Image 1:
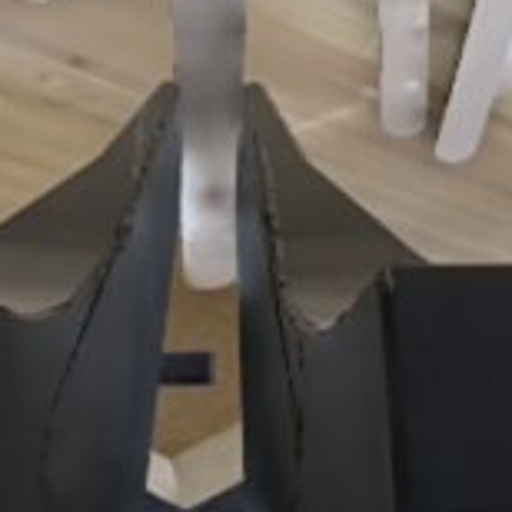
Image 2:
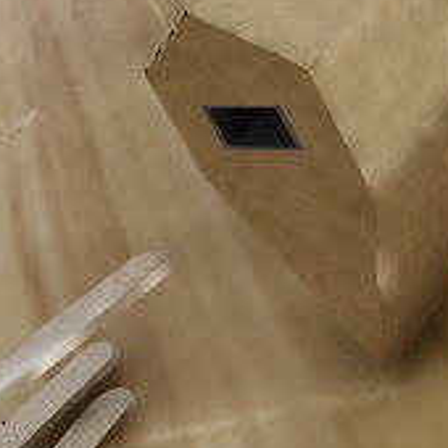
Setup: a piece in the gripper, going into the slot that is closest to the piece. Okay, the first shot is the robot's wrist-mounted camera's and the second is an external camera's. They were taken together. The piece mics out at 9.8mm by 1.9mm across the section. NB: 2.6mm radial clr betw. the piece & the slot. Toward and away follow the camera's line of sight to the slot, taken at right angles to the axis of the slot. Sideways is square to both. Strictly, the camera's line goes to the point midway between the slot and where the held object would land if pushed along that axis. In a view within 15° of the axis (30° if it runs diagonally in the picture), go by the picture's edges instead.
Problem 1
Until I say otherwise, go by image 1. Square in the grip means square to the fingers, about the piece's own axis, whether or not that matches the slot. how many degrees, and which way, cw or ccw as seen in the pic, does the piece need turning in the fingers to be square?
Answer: 8° cw
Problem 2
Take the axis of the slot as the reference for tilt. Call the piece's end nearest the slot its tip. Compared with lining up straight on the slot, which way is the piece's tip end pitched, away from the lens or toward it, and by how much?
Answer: Away from the lens, 8°
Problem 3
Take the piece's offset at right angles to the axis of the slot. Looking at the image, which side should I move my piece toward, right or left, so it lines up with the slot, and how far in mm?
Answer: Left, 10.5 mm
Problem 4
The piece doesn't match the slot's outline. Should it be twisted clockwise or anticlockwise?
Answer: clockwise
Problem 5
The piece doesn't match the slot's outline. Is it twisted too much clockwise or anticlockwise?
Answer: anticlockwise
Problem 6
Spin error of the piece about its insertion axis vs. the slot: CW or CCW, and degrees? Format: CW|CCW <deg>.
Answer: CCW 6
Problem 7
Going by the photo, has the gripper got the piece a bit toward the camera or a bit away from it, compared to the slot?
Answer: A bit away from the camera, 7.7 mm.
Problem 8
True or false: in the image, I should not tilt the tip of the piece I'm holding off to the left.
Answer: True
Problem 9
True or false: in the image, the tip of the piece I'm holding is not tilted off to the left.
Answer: False
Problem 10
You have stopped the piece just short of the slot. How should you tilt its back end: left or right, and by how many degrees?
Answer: Left, 3°
